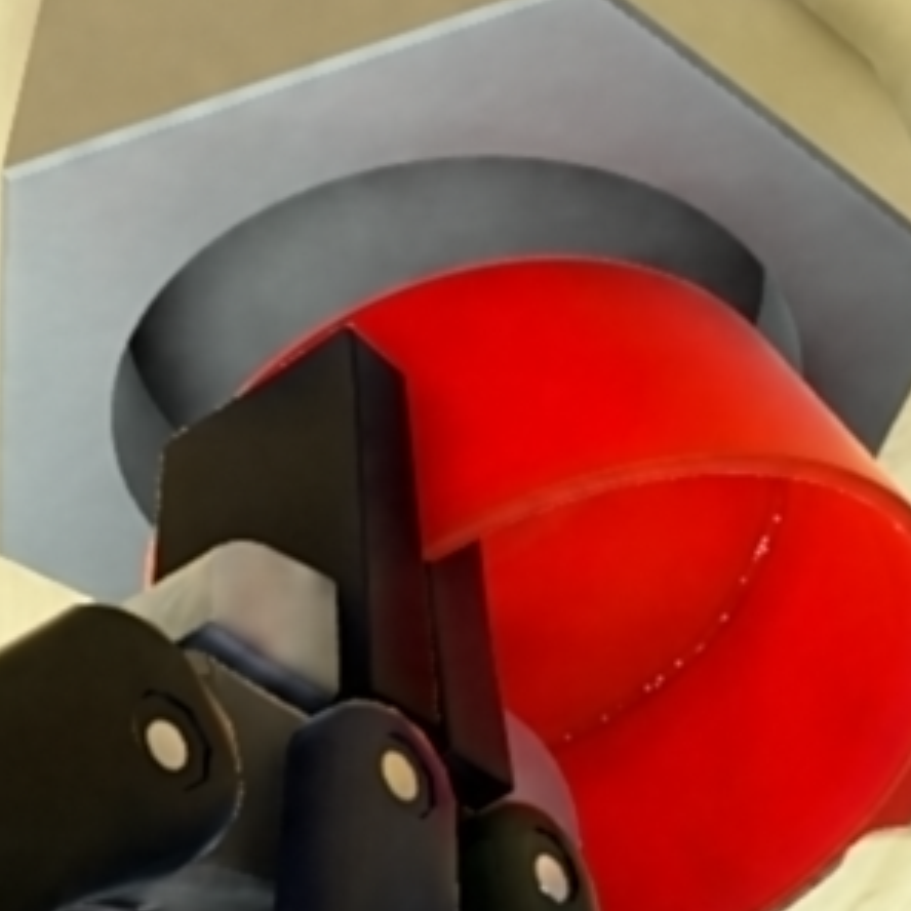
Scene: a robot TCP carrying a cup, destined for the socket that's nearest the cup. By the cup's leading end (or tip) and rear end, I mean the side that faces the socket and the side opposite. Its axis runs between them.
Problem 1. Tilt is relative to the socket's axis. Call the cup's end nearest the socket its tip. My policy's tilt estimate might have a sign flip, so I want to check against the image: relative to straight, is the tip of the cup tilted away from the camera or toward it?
The tip is tilted away from the camera.

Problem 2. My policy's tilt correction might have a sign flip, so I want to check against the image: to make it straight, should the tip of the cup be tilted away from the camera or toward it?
The tip should be tilted toward the camera.

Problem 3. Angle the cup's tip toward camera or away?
toward

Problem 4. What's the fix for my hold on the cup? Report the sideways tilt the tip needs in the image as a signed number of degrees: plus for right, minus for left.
13.2°

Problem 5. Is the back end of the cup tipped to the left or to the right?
right

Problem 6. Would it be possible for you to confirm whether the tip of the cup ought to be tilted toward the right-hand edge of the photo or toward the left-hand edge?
It ought to be tilted toward the right-hand edge.

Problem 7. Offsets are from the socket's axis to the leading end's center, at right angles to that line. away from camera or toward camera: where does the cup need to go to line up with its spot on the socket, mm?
toward camera, 7 mm

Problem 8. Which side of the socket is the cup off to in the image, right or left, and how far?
Right, 1 mm

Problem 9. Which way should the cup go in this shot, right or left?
It should go left.
